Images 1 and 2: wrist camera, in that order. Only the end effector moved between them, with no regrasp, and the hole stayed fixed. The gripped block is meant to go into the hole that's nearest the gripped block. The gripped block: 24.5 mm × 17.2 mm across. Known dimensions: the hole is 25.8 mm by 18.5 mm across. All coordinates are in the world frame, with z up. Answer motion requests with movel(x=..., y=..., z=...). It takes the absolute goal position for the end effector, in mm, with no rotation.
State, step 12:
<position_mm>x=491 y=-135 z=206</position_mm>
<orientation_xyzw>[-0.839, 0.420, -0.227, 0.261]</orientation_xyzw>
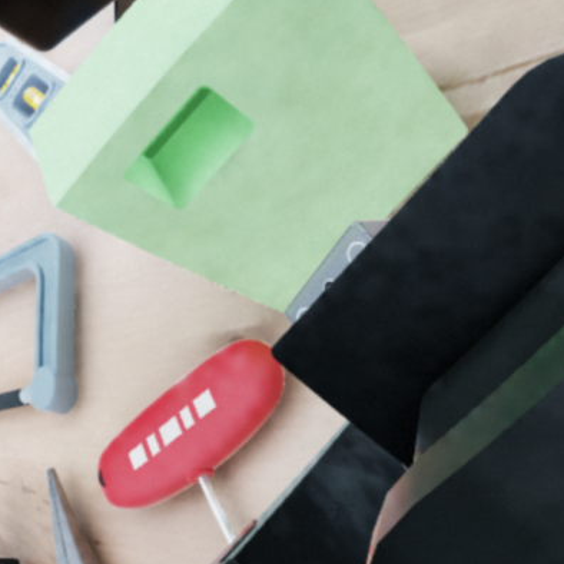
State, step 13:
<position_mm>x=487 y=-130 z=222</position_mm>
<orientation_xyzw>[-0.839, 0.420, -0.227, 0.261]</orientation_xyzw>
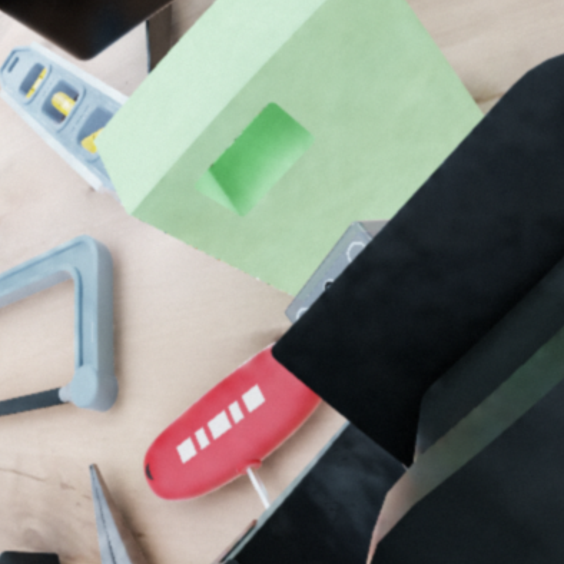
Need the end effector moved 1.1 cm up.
movel(x=487, y=-130, z=233)
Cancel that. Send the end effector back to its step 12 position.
movel(x=491, y=-135, z=206)
